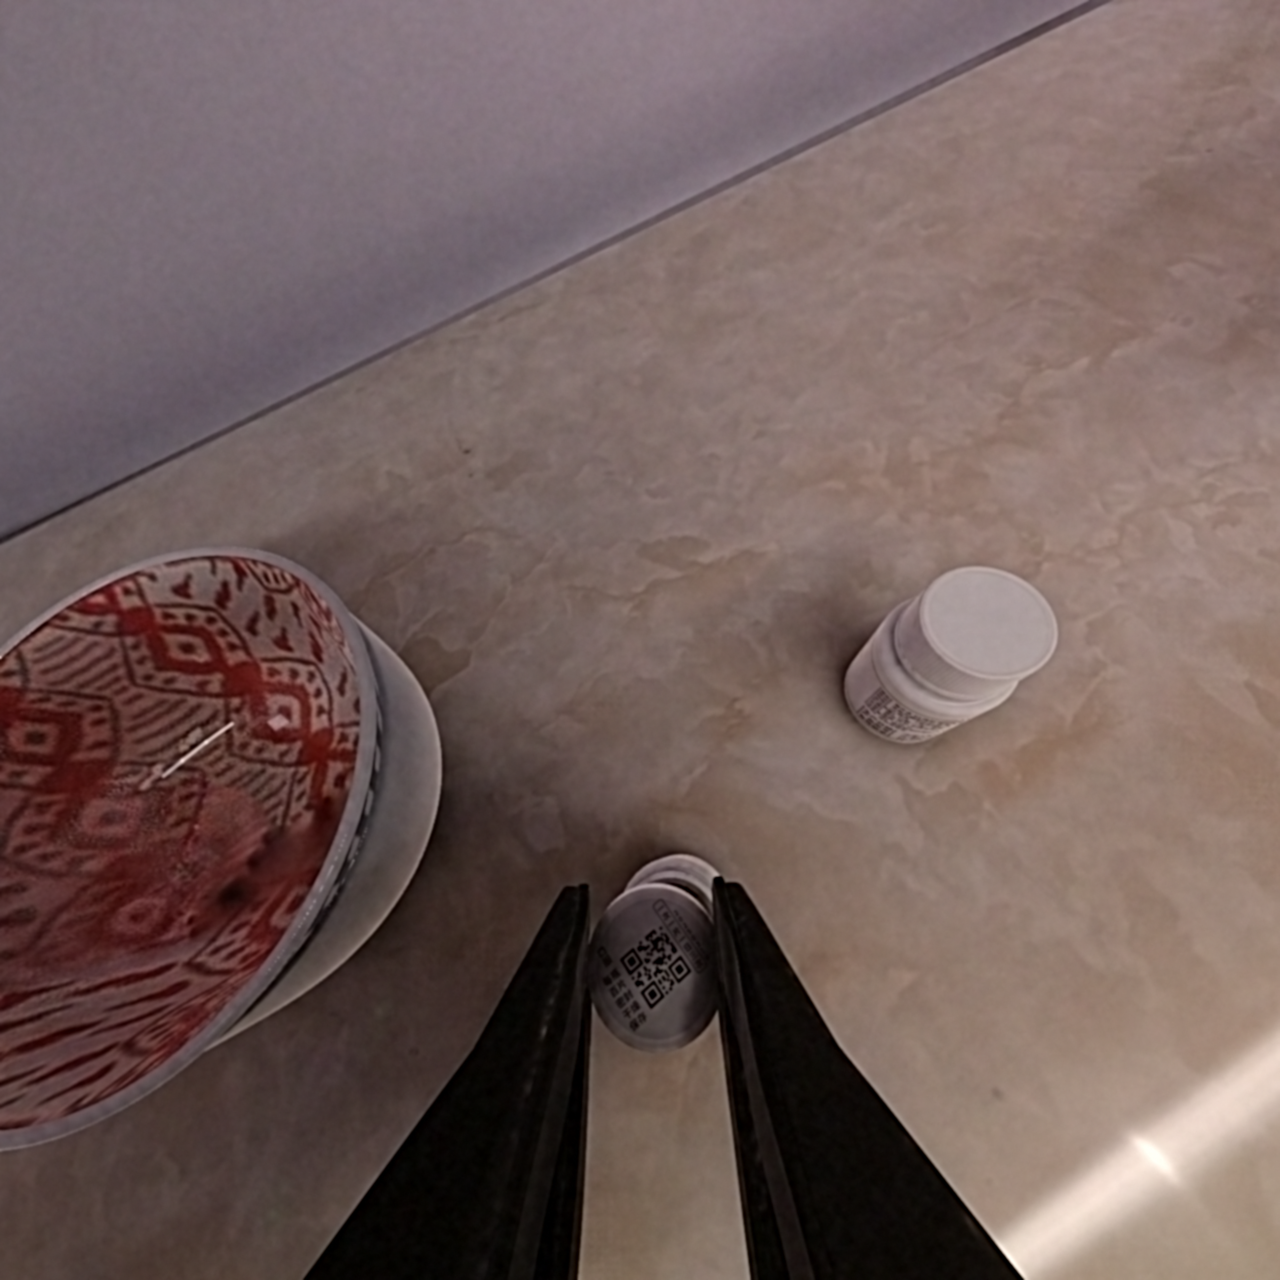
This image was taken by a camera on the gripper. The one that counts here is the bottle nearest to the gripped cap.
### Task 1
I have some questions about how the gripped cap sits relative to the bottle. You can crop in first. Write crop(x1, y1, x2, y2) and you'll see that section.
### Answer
crop(530, 850, 800, 1120)
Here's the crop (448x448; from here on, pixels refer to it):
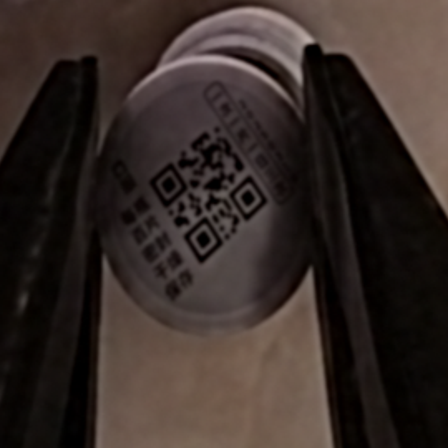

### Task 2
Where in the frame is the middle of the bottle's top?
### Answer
(233, 139)

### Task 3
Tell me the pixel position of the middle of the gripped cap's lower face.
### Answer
(209, 176)

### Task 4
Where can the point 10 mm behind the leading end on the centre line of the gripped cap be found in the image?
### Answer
(208, 189)

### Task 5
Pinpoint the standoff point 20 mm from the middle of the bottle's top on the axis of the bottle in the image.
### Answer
(218, 171)

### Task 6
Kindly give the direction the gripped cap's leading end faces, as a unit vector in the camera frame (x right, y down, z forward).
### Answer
[0.04, 0.44, 0.90]

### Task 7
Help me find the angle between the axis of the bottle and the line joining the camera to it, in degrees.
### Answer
10°

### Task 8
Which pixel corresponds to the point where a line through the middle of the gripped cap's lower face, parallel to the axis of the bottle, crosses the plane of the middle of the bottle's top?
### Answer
(215, 164)

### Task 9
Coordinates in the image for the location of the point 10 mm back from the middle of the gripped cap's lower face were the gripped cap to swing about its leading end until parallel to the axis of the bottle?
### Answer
(200, 195)

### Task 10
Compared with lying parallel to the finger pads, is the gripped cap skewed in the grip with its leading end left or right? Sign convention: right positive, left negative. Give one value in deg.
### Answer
1

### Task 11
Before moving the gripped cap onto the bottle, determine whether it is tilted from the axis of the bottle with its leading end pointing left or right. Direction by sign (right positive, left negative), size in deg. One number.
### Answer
-5

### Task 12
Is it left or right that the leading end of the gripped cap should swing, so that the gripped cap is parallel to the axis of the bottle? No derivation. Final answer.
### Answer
right

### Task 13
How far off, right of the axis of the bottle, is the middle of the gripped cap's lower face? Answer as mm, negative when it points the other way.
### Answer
-2.4

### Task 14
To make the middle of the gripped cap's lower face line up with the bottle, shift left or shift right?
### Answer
right

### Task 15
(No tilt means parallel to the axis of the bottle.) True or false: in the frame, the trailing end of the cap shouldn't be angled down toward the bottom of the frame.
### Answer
False

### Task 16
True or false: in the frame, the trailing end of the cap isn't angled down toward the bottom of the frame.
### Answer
True

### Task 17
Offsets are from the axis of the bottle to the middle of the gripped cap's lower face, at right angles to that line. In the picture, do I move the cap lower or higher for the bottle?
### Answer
Move it higher in the picture.

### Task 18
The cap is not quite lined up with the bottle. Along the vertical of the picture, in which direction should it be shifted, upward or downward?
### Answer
Upward
